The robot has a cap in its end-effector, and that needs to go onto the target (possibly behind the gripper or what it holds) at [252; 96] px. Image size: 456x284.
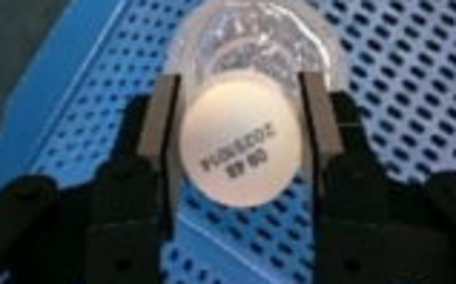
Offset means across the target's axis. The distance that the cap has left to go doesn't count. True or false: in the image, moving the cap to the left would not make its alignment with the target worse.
False
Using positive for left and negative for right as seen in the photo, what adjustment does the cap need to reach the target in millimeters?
-2.9 mm
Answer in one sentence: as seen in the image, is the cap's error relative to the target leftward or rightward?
Its error is leftward.
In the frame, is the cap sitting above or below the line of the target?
Below
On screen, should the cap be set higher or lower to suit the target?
higher
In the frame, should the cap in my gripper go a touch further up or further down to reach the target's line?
up
